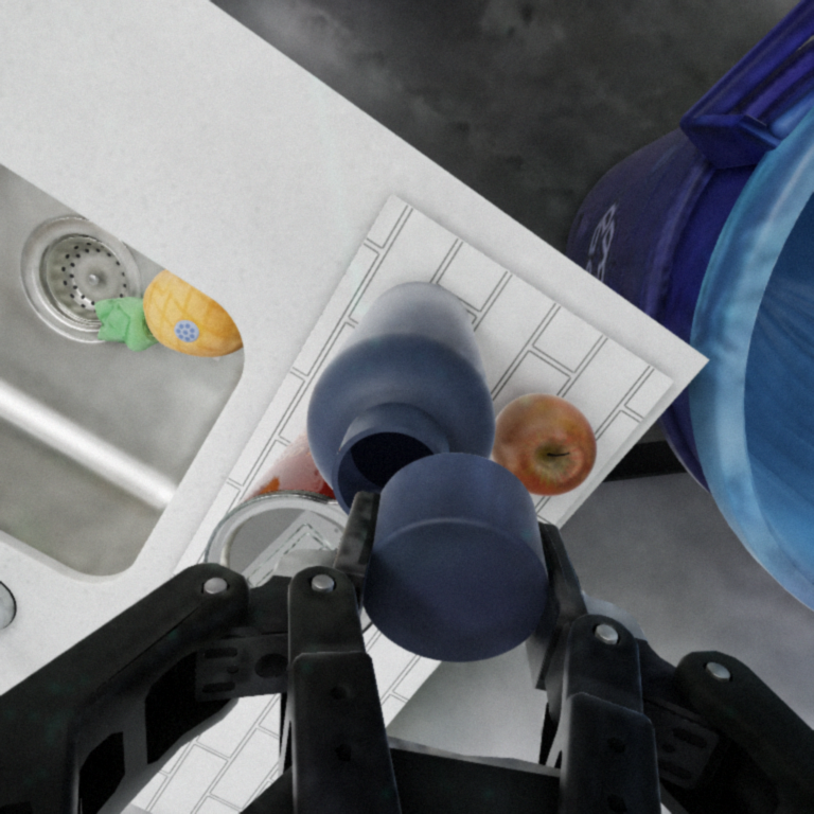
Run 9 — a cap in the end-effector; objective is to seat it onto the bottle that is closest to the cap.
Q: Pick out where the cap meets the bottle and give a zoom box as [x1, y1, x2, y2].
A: [240, 290, 700, 750]
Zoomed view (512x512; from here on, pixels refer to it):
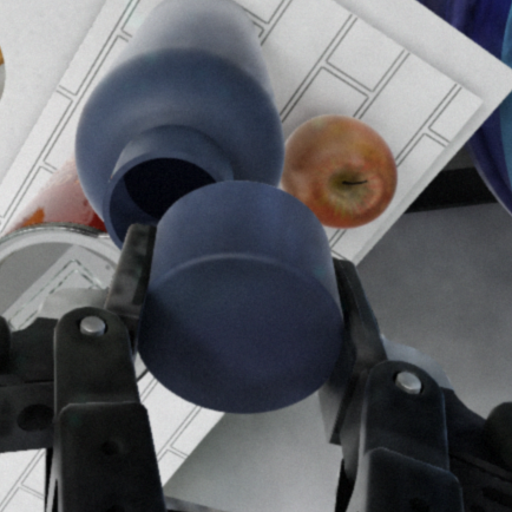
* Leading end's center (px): (239, 255)
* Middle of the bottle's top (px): (167, 212)
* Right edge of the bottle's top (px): (234, 217)
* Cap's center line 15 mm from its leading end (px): (238, 297)
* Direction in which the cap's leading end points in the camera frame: [0.09, -0.43, 0.90]
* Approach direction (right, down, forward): [0.06, -0.32, 0.94]
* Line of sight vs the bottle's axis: 27 degrees
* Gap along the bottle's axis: 22.7 mm
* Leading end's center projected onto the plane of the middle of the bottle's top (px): (237, 213)
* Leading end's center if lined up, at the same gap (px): (160, 254)

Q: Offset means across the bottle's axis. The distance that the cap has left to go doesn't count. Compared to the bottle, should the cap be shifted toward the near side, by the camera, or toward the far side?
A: Toward the far side, 1.5 mm.

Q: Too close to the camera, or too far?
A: Too close.

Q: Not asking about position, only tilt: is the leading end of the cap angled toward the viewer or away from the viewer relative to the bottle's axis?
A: Toward
